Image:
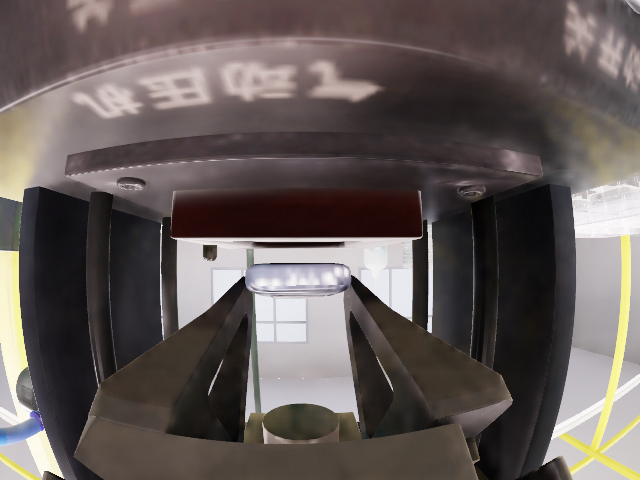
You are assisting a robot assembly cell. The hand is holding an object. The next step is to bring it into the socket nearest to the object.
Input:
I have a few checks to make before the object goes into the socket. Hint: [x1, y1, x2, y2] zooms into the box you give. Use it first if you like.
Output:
[160, 130, 440, 410]
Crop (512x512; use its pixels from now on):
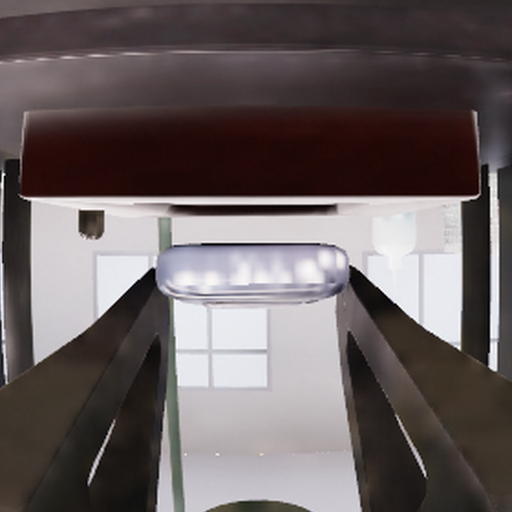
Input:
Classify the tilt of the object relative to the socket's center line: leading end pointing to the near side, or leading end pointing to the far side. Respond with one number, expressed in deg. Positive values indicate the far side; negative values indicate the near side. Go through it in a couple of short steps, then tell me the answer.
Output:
If it were straight, the object would be seen about 92° from end-on
It's seen about 83° from end-on
Its rear end leans 92 - 83 = 9° to the near side, so its leading end points to the far side
Answer: 9
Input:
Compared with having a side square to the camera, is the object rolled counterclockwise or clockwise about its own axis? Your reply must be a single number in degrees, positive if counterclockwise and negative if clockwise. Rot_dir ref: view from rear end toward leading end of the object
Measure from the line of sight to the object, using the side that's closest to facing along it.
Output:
-2
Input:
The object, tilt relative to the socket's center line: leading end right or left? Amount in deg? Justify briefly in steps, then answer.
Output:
Leading end at [250, 256]
10 mm back along its center line: [251, 301]
If it were straight, that would be at [251, 300]
The difference has a component of 0.3 px right
At about 4.46 px/mm, that's 0.3 / 4.46 = 0.1 mm
Its rear end leans asin(0.1 / 10) = 1° that way, so its leading end points left
Answer: 1 degree left
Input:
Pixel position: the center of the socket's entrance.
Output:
[252, 210]
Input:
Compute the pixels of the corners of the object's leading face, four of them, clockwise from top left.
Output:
[150, 241], [355, 241], [319, 266], [176, 266]
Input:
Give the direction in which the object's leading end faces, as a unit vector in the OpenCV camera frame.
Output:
[-0.02, -0.97, 0.22]
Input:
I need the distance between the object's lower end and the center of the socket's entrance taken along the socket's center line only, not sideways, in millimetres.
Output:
10.5
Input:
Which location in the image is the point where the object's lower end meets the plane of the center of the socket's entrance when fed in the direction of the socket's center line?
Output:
[250, 210]
